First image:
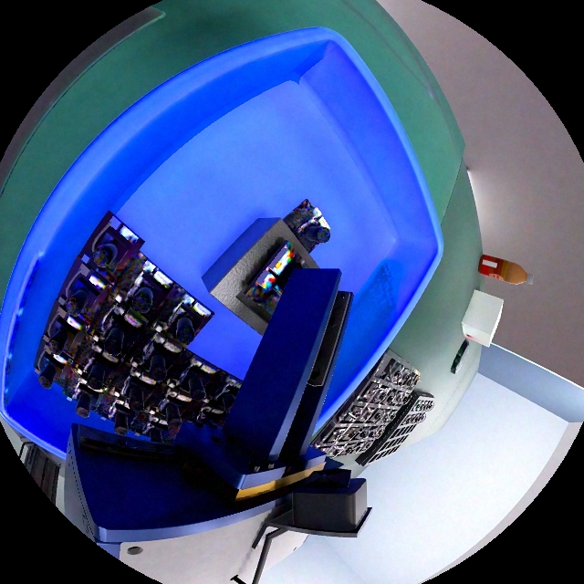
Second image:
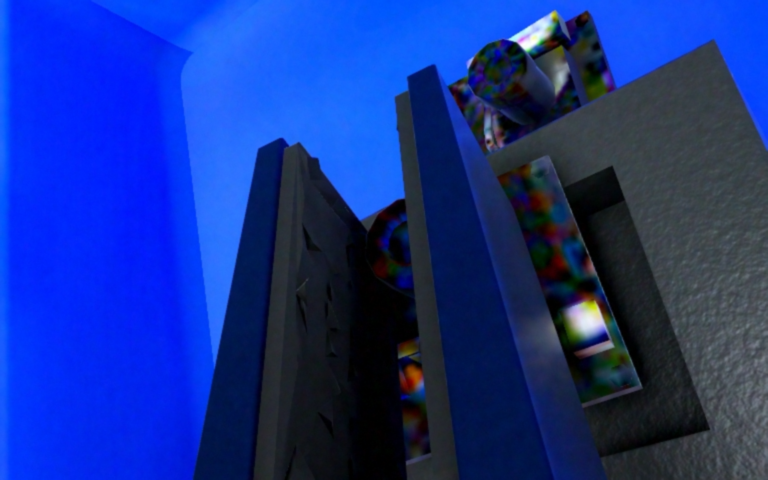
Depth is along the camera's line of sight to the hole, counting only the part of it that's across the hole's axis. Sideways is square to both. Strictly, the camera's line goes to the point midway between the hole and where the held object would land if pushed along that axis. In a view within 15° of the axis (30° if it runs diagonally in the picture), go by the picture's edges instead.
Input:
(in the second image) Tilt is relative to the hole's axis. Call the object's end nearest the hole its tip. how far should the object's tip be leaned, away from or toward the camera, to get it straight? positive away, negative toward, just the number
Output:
-8°
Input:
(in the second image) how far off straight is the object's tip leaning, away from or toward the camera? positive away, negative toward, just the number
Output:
+8°
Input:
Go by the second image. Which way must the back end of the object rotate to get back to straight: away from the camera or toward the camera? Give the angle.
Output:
Away from the camera, 8°
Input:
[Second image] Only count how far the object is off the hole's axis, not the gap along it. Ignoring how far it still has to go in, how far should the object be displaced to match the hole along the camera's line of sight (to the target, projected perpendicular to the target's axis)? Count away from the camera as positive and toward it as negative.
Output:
-7 mm
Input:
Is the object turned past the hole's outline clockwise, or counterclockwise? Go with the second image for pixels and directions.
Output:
counterclockwise
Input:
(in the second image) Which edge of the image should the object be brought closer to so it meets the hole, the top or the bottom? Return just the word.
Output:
bottom
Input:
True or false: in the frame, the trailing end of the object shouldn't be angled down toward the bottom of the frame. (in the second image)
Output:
False
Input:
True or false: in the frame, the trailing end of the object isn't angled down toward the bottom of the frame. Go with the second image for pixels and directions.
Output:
True
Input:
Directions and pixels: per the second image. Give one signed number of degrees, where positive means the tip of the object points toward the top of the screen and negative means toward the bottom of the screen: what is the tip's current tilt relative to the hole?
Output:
-9
